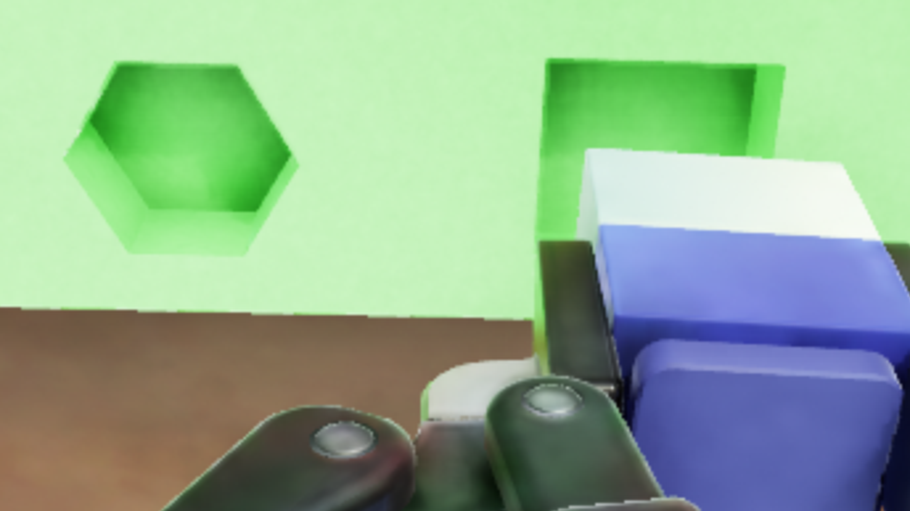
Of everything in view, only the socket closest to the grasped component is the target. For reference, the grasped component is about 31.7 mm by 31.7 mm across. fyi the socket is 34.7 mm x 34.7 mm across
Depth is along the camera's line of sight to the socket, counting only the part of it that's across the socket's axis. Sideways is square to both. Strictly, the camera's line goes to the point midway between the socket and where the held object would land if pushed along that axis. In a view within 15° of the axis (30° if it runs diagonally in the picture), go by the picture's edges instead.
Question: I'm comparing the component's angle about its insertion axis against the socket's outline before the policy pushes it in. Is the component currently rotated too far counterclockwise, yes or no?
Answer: No.

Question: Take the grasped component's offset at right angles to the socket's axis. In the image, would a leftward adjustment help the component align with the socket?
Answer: Yes

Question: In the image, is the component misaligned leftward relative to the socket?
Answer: No

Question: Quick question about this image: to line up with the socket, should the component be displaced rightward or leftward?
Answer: It should be displaced leftward.

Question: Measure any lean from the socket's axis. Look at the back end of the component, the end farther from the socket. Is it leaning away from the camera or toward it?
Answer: Away

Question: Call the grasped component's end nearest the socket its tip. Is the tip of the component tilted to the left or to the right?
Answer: The tip is tilted to the right.
